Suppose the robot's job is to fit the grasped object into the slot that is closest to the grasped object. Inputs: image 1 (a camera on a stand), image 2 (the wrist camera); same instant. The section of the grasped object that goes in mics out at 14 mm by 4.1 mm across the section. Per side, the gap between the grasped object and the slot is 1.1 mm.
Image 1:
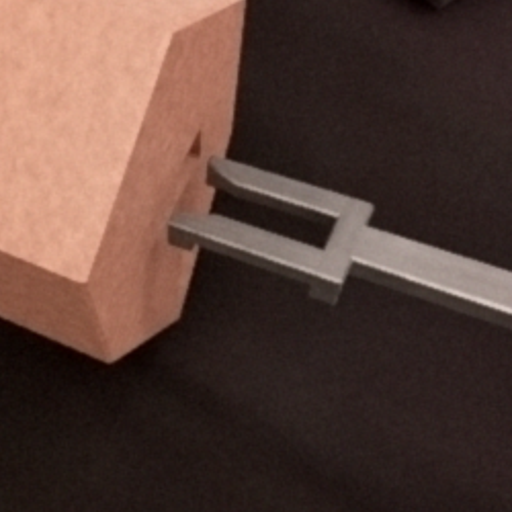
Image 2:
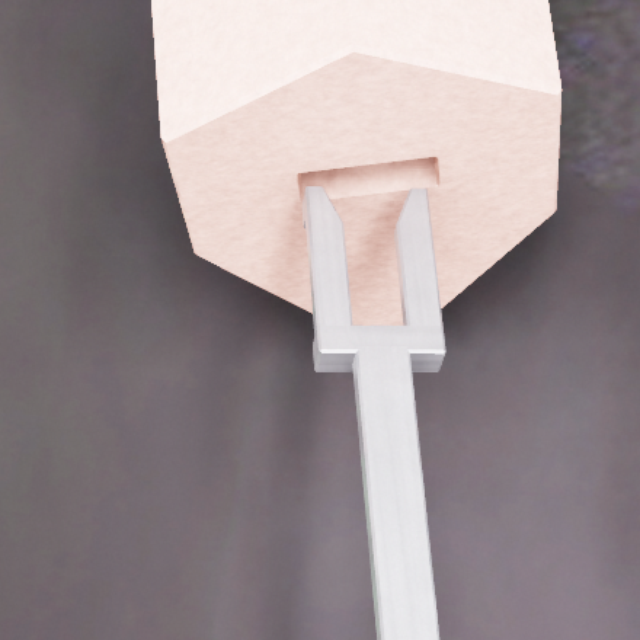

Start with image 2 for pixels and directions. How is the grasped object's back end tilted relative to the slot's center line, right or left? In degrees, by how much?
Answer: left, 1°
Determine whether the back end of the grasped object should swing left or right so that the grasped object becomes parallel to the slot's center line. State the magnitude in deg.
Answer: right, 1°
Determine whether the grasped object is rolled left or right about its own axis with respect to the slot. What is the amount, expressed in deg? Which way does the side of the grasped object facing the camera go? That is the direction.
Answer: right, 12°
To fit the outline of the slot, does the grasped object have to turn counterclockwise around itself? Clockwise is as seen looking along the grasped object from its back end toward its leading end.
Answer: yes
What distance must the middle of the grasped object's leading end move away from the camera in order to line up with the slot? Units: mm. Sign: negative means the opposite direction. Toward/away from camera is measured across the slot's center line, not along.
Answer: +0.3
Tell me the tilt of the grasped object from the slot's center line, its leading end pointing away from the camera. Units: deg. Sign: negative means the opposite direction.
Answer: +5
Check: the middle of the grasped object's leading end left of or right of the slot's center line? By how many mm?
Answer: left, 0.7 mm
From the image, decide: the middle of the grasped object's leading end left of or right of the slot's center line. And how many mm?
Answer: left, 0.7 mm
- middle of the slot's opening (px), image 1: (176, 189)
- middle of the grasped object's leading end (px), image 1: (189, 197)
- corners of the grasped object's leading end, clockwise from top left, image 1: (212, 153), (210, 177), (166, 244), (166, 221)
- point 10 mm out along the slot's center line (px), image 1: (247, 215)
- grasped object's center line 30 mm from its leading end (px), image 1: (422, 274)
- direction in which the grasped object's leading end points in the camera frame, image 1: [-0.90, -0.35, 0.25]
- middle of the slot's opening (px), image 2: (368, 179)
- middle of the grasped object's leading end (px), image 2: (364, 196)
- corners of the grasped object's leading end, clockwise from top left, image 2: (305, 184), (427, 186), (421, 208), (301, 206)
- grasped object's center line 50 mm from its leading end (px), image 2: (402, 593)
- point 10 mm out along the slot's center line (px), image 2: (377, 256)
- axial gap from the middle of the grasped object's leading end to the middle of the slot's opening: 2.3 mm
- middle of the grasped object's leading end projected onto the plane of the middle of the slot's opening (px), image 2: (362, 179)
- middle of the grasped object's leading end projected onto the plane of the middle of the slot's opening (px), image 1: (173, 191)
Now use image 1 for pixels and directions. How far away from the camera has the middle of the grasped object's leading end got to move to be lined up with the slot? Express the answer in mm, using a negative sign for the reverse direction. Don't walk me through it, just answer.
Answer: +0.6
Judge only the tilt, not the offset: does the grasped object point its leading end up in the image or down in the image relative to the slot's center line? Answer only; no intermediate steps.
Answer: down
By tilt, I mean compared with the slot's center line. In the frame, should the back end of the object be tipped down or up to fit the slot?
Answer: down
